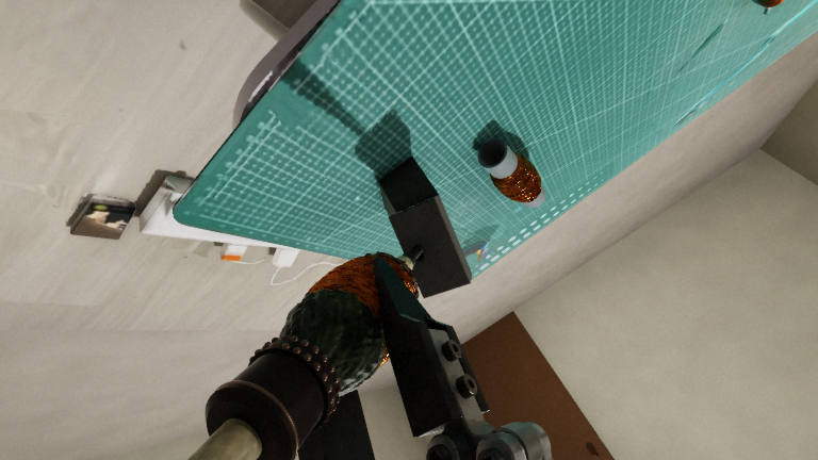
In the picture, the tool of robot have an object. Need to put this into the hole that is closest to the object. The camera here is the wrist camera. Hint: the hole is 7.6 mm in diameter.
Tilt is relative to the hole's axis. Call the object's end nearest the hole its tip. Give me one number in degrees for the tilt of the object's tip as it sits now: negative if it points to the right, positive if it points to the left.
-3°
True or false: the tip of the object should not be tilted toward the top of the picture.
True
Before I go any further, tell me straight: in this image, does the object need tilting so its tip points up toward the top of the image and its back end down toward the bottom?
No
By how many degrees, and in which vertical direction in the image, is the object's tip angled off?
3° up
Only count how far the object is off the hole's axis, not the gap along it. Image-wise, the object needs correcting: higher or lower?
Lower
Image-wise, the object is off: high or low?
High
